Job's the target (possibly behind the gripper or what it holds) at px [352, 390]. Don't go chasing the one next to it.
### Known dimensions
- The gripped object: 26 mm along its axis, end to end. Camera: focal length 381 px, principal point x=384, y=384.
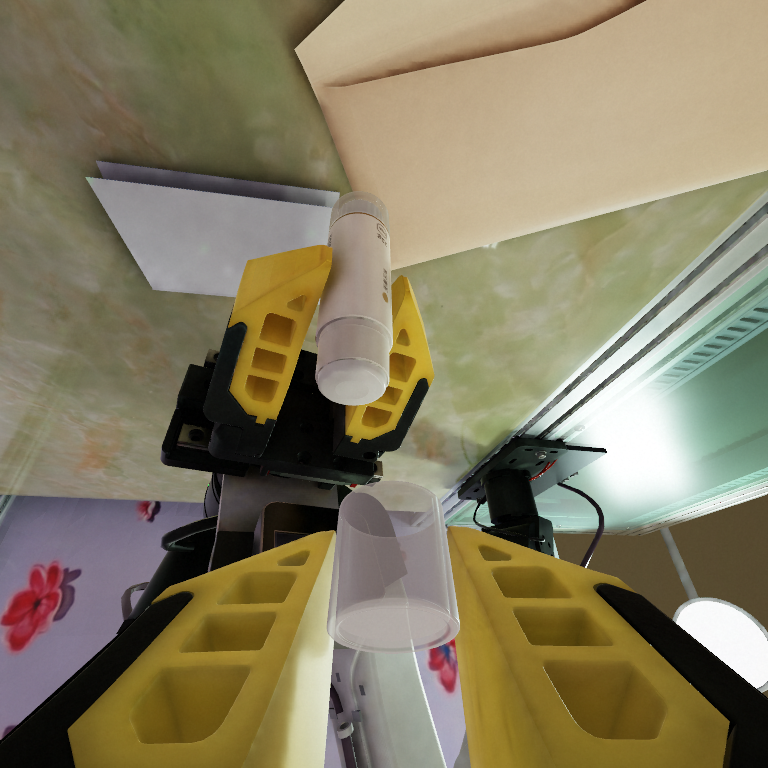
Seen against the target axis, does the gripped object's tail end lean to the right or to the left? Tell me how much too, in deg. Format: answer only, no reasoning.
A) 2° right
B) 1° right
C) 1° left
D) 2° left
D
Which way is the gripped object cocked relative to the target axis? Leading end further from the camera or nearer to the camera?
further
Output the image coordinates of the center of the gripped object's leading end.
x=390, y=511
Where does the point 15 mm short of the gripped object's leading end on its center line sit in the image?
x=392, y=573
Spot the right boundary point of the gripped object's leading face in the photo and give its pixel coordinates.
x=442, y=512
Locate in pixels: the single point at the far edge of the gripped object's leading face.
x=389, y=538
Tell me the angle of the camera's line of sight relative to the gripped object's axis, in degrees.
57
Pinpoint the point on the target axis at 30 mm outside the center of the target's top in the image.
x=350, y=488
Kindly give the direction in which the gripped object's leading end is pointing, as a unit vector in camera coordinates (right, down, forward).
[0.00, -0.63, 0.78]
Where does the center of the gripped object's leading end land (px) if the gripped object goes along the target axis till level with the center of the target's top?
x=386, y=390
